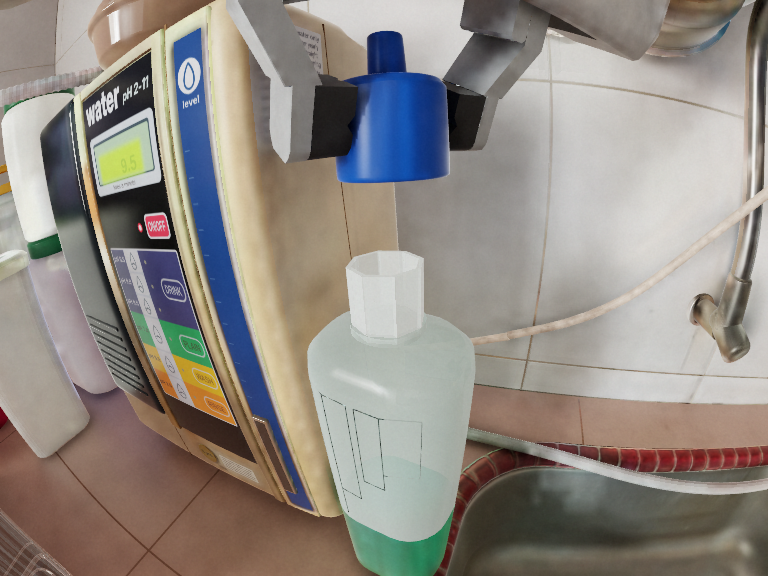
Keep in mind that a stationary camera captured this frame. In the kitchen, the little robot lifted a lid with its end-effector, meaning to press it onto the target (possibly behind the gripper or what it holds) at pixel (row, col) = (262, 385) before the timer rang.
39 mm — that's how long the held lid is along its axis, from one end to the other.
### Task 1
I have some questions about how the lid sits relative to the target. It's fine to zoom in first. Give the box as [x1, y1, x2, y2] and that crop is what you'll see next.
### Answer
[210, 0, 630, 420]
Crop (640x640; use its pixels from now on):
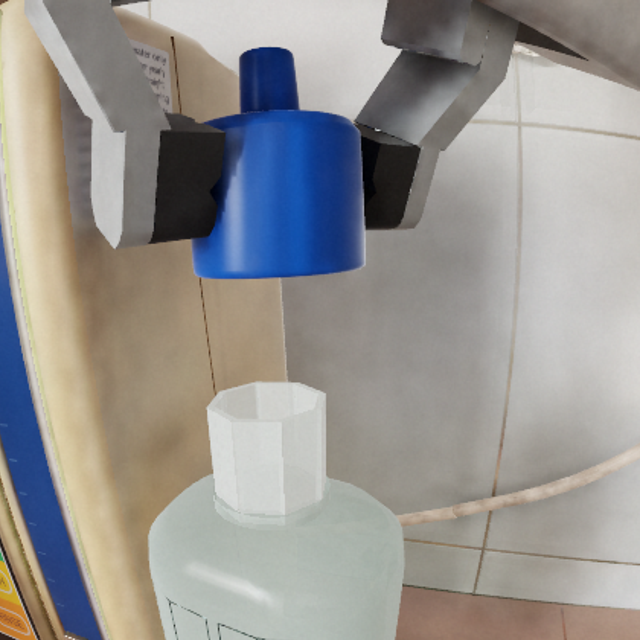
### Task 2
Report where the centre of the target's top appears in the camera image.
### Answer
(267, 400)
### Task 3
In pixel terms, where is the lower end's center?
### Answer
(279, 269)
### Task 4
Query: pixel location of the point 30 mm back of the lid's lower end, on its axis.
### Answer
(268, 96)
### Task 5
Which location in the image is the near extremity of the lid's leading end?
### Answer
(282, 278)
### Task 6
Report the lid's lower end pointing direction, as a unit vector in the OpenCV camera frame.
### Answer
[0.06, 0.92, 0.39]
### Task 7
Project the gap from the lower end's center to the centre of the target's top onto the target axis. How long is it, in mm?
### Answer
26.1 mm
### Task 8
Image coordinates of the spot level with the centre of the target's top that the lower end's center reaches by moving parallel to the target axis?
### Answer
(286, 412)
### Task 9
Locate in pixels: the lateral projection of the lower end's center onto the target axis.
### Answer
(259, 266)
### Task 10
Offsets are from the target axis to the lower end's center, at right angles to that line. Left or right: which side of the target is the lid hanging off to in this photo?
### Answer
right
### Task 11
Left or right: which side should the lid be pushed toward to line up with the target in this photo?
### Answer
left
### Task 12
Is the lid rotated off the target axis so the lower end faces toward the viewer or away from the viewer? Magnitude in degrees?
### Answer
toward, 1.3 degrees
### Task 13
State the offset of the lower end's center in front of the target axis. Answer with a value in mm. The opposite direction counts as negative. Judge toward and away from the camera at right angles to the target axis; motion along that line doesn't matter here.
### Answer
6.9
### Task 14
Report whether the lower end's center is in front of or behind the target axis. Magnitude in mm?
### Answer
in front, 6.9 mm
